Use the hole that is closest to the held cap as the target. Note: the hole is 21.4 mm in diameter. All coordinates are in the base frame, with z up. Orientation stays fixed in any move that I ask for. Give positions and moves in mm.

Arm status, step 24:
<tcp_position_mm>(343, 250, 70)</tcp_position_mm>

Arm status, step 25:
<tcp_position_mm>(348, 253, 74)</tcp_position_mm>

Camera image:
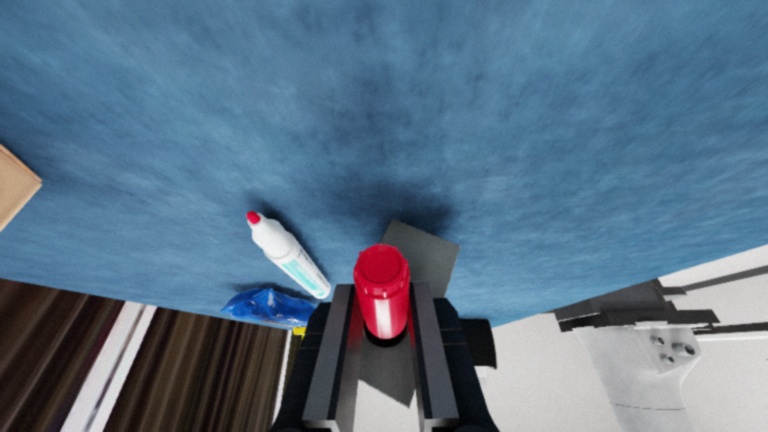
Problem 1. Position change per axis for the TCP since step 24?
(5, 3, 4)

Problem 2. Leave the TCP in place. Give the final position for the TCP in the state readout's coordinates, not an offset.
(348, 253, 74)
